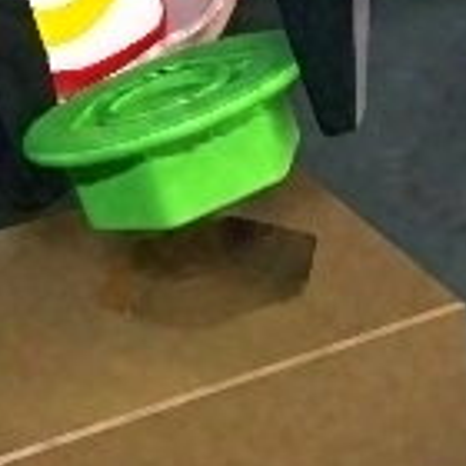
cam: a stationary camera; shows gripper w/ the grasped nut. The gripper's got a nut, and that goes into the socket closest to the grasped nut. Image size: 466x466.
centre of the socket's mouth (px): (209, 268)
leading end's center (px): (198, 182)
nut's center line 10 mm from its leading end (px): (169, 104)
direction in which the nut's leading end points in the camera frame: [0.32, 0.91, 0.28]
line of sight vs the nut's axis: 72.7 degrees
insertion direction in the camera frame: [0.14, 0.92, 0.37]
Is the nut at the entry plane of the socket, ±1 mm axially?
no
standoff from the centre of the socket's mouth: 12.2 mm
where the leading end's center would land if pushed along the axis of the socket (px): (214, 274)
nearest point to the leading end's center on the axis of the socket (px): (193, 178)
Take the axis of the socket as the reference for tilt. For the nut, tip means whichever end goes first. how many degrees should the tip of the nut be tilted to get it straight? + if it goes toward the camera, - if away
-5.8°
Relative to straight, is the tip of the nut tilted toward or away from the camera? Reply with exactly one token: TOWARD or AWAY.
TOWARD
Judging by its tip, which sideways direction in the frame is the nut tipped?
Right
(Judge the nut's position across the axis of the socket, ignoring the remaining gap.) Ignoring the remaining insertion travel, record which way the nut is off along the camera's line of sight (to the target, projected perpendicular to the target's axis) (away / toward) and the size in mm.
Toward, 1.6 mm
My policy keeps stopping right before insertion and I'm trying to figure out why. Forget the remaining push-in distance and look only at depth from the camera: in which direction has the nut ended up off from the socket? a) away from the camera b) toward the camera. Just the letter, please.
b
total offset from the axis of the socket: 1.7 mm
